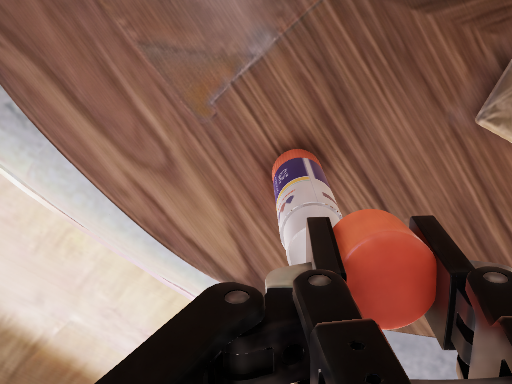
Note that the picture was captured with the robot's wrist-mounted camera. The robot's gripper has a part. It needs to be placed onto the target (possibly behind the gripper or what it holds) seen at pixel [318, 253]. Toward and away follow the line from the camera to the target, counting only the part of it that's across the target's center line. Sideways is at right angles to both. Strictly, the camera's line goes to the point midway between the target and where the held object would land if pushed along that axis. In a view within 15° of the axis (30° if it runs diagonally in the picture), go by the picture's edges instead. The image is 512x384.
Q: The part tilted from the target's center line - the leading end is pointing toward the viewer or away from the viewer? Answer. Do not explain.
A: Away

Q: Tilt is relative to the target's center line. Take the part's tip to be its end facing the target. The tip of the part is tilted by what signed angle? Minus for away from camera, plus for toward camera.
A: -8°

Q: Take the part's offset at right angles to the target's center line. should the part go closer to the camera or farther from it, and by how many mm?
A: farther from the camera, 14.5 mm
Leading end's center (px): (368, 252)
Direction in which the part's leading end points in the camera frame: [-0.01, -0.19, 0.98]
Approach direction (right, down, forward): [-0.02, -0.34, 0.94]
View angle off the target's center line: 27 deg
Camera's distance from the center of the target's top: 21.2 cm
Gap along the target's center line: 37.8 mm
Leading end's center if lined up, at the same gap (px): (333, 308)
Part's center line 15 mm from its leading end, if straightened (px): (379, 276)
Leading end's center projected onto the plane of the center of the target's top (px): (347, 206)
